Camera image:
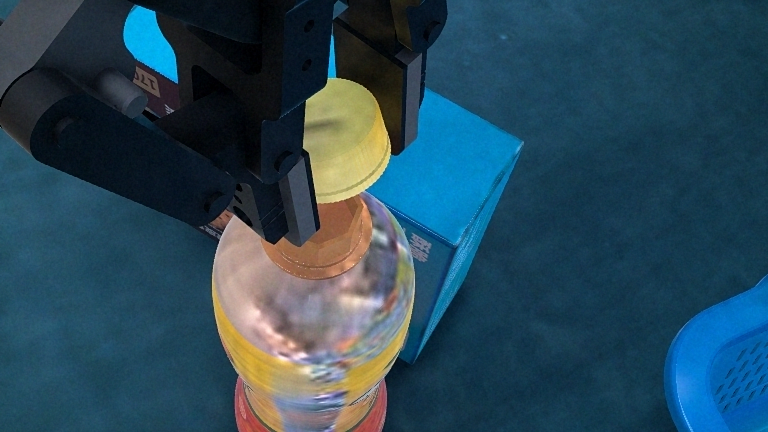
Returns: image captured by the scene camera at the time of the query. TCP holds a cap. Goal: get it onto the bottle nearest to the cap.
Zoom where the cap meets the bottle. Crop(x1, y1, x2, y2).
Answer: crop(210, 80, 440, 310)
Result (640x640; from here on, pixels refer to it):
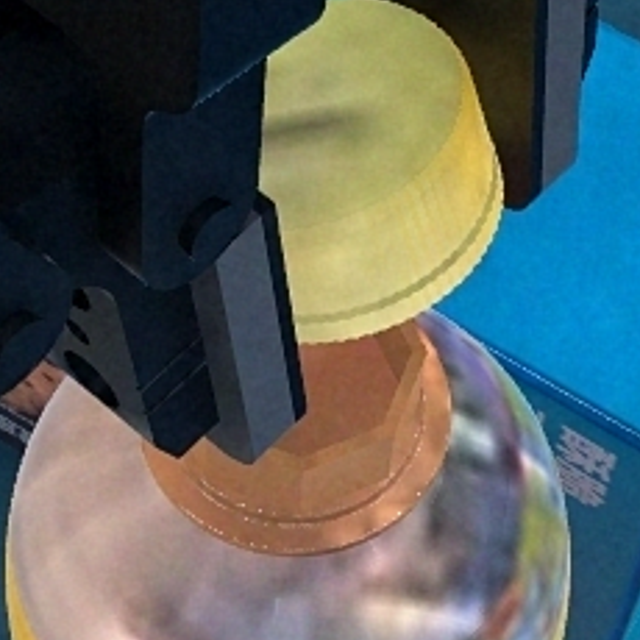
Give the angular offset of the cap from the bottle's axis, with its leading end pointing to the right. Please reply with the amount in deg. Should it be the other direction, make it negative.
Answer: 16
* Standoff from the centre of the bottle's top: 21.9 mm
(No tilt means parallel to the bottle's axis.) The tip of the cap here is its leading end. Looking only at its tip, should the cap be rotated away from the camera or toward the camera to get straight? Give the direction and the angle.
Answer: Away from the camera, 12°
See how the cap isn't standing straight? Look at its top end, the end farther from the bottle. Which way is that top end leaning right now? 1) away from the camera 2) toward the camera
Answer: 1
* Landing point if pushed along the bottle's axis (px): (326, 327)
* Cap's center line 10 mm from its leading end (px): (312, 137)
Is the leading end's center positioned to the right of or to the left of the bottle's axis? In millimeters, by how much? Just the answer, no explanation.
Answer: Right, 2.5 mm
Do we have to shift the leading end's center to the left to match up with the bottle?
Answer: Yes
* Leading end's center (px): (337, 214)
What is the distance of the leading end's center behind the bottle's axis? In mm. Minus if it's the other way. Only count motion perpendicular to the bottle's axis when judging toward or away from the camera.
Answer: 3.0
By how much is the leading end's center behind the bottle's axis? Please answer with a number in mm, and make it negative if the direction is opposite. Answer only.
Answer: 3.0
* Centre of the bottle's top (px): (298, 353)
